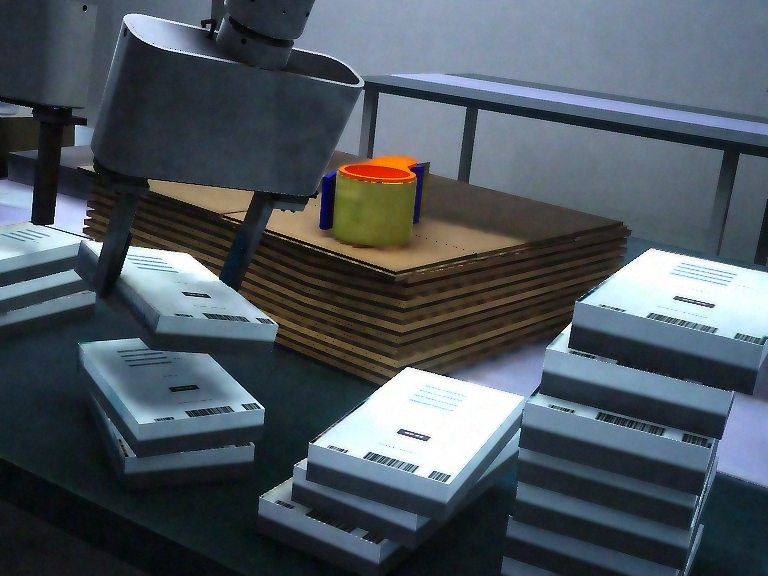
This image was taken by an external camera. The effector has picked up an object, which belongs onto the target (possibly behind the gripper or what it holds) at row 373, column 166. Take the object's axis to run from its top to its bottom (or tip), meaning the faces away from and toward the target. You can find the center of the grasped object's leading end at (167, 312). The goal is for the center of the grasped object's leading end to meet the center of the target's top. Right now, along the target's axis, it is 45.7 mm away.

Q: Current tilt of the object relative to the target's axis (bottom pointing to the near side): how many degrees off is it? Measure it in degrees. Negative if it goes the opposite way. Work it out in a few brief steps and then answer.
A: If it were straight, the object would be seen about 71° from end-on
It's seen about 73° from end-on
Its top leans 73 - 71 = 2° to the far side, so its bottom points to the near side
Answer: 2
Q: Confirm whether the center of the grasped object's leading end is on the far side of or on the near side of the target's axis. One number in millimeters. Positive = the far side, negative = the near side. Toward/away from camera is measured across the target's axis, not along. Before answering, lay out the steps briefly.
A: Bottom at (167, 312), target at (166, 373)
Gap along the axis ≈ 45.7 mm
Pushed straight on, it lands at (164, 371)
Its miss has a component of 1.8 px to the far side
Scale that way ≈ 0.52 px/mm
Offset = 1.8 / 0.52 = 3.5 mm
Answer: 3.5
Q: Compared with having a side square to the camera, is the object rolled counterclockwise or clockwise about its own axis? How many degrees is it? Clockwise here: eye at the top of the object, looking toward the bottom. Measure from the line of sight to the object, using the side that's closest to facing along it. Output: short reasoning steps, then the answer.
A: Across its bottom, its midline runs from (109, 307) to (221, 317)
Square to the camera, that would run from (105, 297) to (227, 326)
So it's rolled about 27° counterclockwise
Answer: 27° counterclockwise
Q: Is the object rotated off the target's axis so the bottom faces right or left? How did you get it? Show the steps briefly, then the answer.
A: Bottom at (167, 312)
20 mm back along its center line: (174, 285)
If it were straight, that would be at (168, 285)
The difference has a component of 5.4 px right
At about 1.45 px/mm, that's 5.4 / 1.45 = 3.7 mm
Its top leans asin(3.7 / 20) = 11° that way, so its bottom points left
Answer: Left
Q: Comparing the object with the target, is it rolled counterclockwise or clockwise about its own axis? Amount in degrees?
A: 4° counterclockwise
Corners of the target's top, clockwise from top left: (76, 342), (187, 333), (265, 408), (138, 424)
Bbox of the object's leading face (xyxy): [73, 270, 270, 357]
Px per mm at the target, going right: 1.4
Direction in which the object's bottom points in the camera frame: [-0.28, 0.93, 0.22]
